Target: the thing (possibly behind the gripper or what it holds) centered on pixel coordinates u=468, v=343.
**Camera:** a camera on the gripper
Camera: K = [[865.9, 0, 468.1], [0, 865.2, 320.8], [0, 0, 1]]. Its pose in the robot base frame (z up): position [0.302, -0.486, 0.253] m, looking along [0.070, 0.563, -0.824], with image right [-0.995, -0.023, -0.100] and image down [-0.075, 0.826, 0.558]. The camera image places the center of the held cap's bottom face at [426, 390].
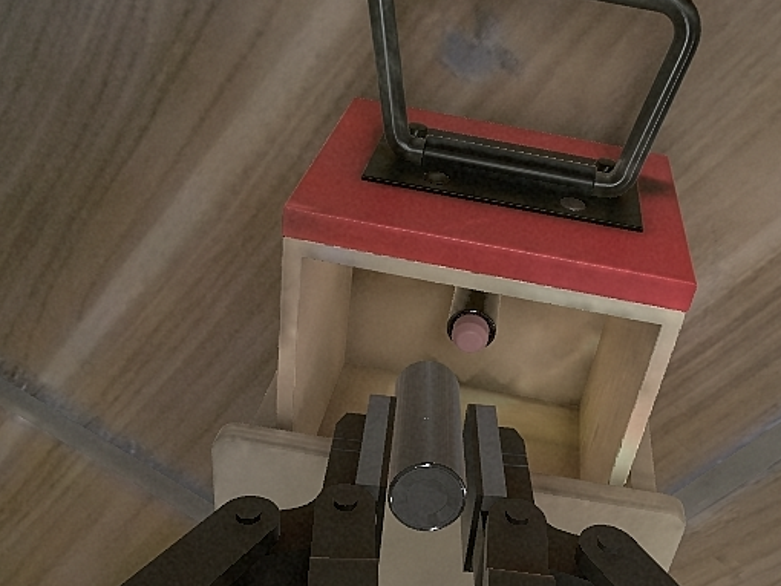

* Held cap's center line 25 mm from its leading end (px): [426, 432]
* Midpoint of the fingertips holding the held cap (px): [428, 446]
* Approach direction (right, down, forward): [0.10, -0.56, 0.82]
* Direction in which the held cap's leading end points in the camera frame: [-0.05, -0.36, 0.93]
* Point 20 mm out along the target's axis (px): [462, 382]
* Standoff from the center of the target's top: 28.2 mm
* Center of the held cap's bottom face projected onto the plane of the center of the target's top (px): [439, 334]
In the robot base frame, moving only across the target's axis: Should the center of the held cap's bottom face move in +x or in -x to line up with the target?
-x
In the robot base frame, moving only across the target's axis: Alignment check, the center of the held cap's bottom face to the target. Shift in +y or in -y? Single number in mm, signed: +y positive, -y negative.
2.6
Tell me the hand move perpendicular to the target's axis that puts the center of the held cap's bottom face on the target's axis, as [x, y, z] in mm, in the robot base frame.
[-9.3, 2.6, 0.0]
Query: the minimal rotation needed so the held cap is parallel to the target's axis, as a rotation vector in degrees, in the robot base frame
[-13, 8, 0]
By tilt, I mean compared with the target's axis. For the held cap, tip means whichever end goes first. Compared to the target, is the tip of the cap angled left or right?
Left.
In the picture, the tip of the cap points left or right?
left
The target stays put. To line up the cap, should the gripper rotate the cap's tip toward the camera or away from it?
Rotate the tip 14° toward the camera.
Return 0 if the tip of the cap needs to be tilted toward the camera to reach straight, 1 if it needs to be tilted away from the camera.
0
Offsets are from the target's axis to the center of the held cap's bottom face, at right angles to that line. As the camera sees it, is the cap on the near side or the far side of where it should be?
the near side
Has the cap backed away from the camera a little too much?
No
